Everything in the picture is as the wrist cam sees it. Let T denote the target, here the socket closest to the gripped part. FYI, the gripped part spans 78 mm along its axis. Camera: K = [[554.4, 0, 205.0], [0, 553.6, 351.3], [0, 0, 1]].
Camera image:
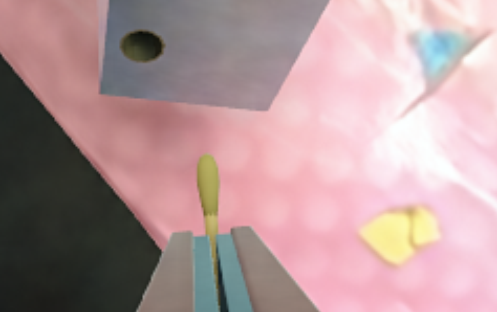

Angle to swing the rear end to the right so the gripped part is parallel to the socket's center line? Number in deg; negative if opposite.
-1
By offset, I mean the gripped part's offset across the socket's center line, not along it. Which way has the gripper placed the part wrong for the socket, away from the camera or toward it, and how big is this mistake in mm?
Away from the camera, 3.9 mm.
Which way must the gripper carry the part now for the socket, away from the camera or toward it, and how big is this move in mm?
Toward the camera, 3.9 mm.
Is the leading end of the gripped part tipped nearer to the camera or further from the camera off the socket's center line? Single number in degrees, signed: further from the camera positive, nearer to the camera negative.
-7
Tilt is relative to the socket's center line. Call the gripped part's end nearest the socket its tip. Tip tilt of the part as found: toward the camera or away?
As found, the tip is tilted 7° toward the camera.
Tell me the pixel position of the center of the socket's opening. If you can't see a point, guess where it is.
[142, 46]
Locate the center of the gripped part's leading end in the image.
[206, 154]
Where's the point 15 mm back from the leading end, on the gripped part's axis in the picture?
[211, 224]
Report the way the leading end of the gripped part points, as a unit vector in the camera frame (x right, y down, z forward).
[-0.07, -0.99, 0.07]
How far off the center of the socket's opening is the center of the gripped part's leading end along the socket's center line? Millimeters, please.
23.3 mm
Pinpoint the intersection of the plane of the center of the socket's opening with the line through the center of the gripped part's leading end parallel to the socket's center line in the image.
[200, 57]
